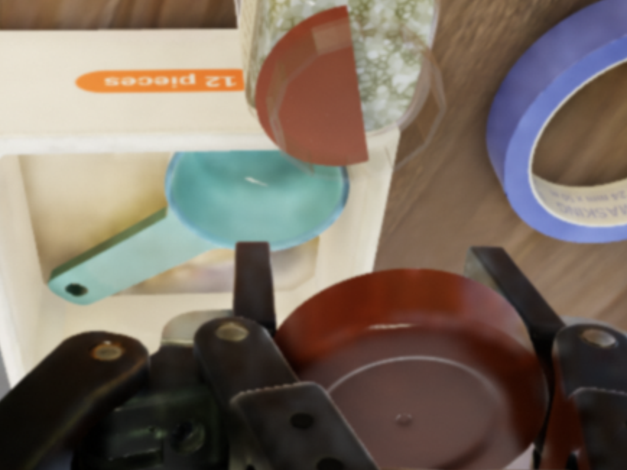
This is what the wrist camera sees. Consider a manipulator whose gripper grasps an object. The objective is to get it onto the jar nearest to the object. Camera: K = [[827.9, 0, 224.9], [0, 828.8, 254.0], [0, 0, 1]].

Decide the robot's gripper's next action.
Swing the object's tail end 7.4 degrees farther from the camera, pivoting on its leading end. Shift the object 6.0 mm right and 4.4 mm closer to the camera. Then guide it straight on.
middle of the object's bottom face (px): (393, 368)
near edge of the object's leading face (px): (365, 271)
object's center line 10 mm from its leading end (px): (402, 414)
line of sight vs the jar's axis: 37.1 degrees
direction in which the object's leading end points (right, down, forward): [0.01, -0.62, 0.79]
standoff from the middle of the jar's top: 64.8 mm
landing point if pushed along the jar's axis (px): (335, 138)
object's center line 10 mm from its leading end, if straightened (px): (406, 418)
